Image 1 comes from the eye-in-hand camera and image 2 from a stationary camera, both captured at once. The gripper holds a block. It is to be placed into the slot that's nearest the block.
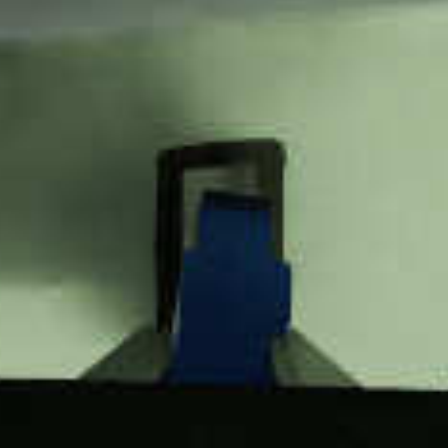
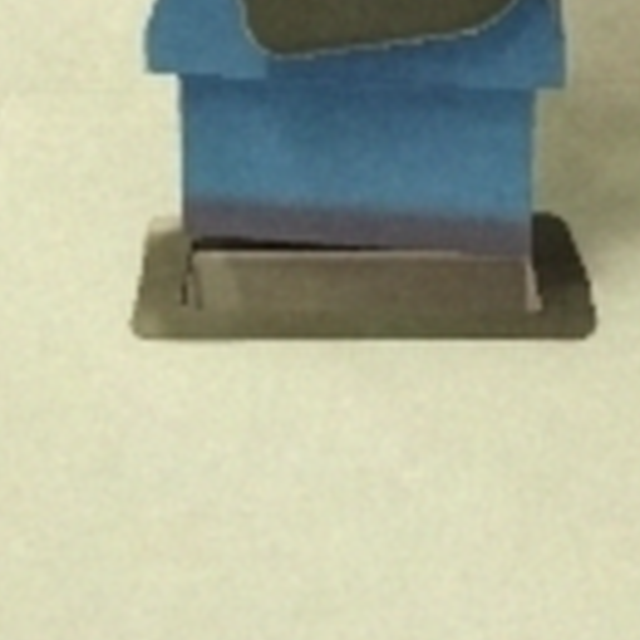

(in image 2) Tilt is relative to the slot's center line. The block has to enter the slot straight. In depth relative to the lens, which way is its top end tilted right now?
Away from the lens

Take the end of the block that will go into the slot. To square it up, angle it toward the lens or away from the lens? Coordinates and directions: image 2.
Away from the lens

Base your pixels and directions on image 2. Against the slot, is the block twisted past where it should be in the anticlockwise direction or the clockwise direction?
clockwise

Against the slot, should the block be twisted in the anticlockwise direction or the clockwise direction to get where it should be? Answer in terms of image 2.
anticlockwise

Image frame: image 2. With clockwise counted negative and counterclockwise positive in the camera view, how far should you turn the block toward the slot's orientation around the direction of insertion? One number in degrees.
+7.7°
